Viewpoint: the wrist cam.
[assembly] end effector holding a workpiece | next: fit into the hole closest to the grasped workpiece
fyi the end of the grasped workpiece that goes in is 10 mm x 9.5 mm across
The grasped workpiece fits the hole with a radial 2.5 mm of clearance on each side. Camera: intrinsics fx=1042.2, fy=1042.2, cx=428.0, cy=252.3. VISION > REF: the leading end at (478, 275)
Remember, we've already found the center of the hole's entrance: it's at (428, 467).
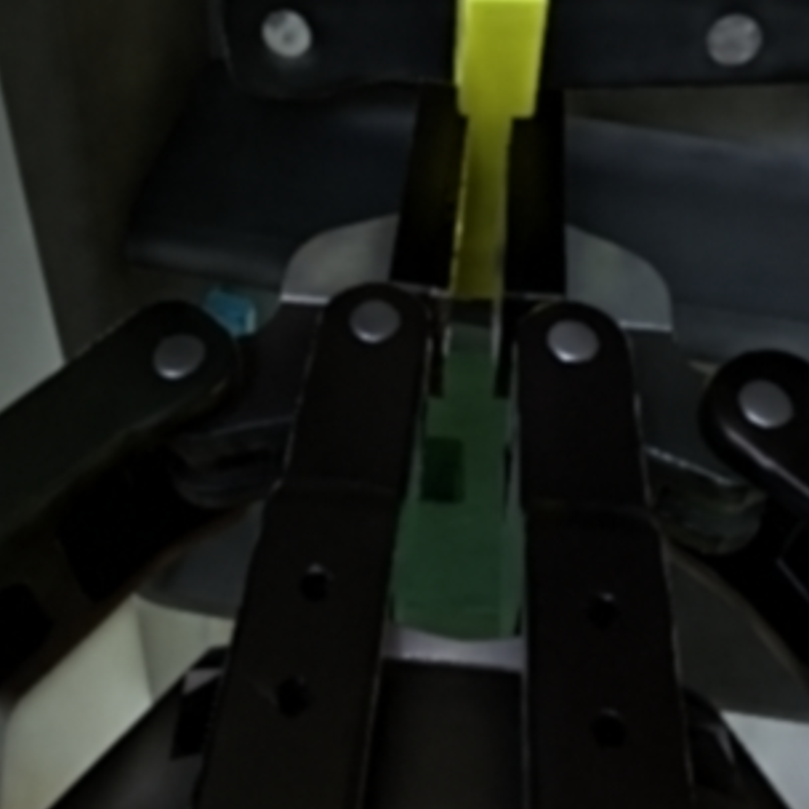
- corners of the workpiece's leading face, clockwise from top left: (446, 252), (505, 250), (511, 299), (450, 301)
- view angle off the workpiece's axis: 39°
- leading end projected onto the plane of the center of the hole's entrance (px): (428, 469)
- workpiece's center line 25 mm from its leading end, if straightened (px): (508, 159)
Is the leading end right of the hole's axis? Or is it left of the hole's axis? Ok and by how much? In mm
0.1 mm right
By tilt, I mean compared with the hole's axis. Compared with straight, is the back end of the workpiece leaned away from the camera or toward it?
Toward the camera
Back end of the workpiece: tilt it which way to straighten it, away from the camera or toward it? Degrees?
Away from the camera, 4°
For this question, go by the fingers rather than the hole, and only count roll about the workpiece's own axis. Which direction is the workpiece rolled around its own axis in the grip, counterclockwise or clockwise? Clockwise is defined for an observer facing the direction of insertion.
counterclockwise
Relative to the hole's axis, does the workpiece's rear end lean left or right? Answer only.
left
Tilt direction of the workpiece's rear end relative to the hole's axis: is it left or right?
left
